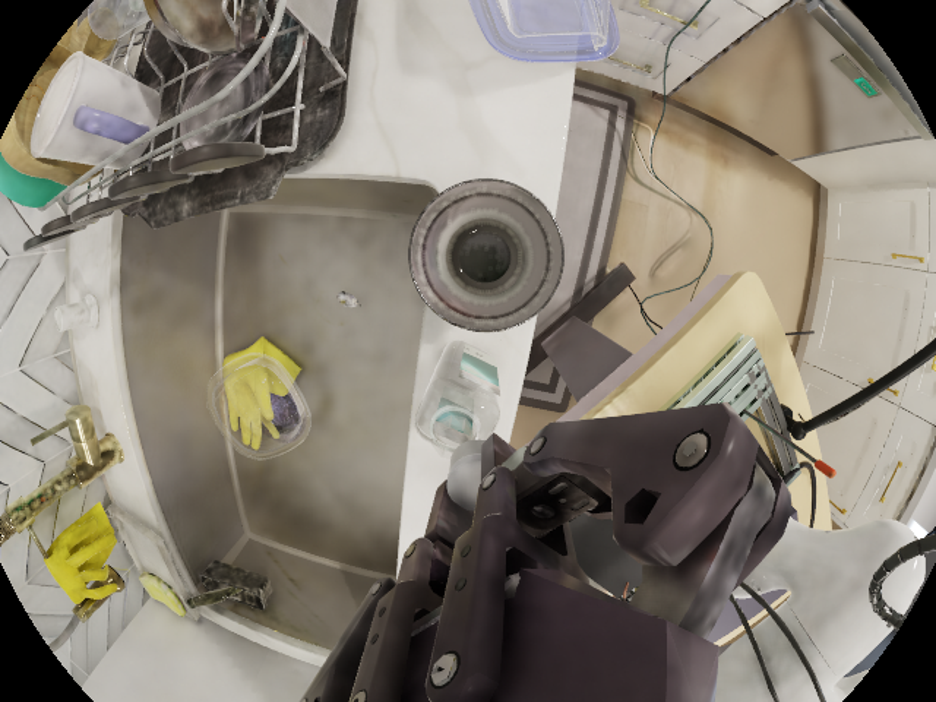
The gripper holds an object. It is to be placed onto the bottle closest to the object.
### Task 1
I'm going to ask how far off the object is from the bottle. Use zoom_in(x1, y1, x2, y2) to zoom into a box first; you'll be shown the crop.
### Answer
zoom_in(410, 370, 560, 520)
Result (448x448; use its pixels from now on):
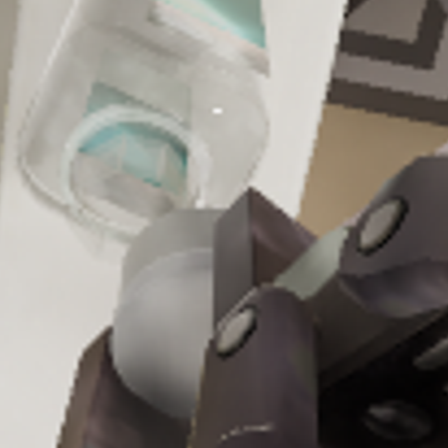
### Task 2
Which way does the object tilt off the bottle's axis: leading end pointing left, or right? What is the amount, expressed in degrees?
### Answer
left, 1 degree
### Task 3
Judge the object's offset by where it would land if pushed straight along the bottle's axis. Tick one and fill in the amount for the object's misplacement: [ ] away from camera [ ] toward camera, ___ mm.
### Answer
Away from camera, 3.7 mm
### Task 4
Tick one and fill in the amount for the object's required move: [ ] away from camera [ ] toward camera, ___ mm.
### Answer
Toward camera, 3.7 mm
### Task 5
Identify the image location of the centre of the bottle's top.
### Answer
(128, 218)
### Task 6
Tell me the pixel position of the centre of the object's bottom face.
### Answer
(203, 278)
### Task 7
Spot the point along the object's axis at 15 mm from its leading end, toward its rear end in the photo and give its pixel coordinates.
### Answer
(203, 333)
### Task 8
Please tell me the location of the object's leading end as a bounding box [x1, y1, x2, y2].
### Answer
[121, 205, 285, 347]
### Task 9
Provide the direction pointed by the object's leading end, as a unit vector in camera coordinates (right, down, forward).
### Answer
[0.02, -0.18, 0.98]
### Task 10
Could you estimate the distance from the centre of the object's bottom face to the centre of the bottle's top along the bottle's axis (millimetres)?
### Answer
8.8 mm
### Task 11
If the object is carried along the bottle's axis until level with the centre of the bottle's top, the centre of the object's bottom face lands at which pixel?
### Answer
(204, 246)
